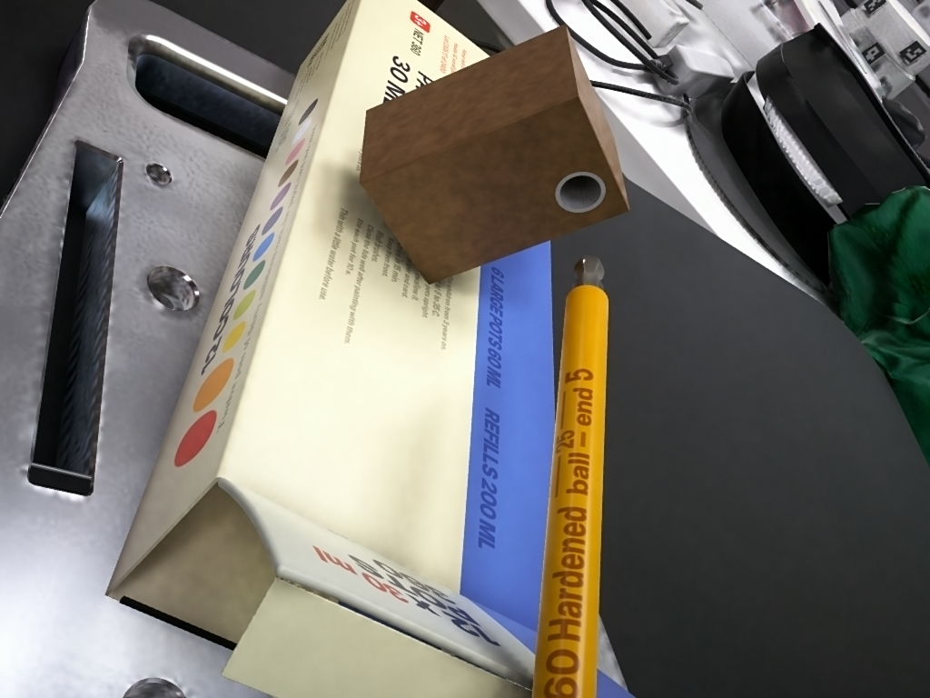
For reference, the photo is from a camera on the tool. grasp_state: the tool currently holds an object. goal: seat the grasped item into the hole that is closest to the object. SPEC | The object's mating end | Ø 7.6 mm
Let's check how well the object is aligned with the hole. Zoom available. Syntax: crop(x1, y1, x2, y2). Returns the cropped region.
crop(480, 130, 720, 370)
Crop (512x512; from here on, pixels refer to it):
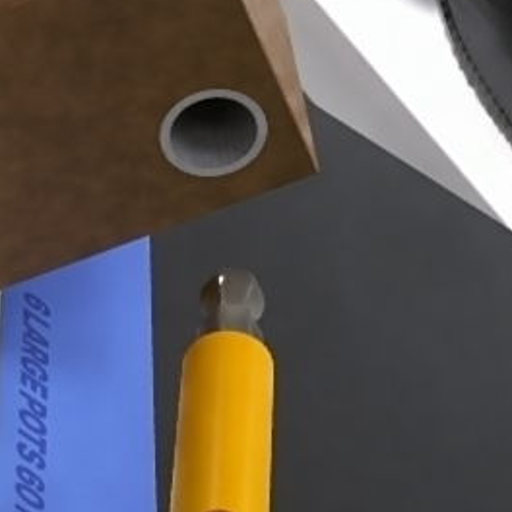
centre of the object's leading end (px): (232, 285)
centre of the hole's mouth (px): (213, 133)
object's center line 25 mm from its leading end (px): (221, 465)
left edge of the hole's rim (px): (169, 141)
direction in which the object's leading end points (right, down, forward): [0.13, -0.64, 0.76]
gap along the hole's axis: 23.1 mm
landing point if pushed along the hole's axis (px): (207, 129)
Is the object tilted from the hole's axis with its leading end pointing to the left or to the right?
right
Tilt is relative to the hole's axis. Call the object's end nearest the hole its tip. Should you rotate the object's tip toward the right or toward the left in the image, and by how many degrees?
Toward the left, 7°
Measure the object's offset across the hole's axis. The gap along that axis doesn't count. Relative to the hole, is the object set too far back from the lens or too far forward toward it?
Too far forward toward the lens, 0.7 mm.
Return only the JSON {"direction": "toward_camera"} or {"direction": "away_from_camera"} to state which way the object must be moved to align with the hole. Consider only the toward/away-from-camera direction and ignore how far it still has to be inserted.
{"direction": "away_from_camera"}
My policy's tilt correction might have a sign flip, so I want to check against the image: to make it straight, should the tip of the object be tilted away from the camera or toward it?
The tip should be tilted toward the camera.
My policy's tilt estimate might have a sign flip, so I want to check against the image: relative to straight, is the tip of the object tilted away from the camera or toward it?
The tip is tilted away from the camera.
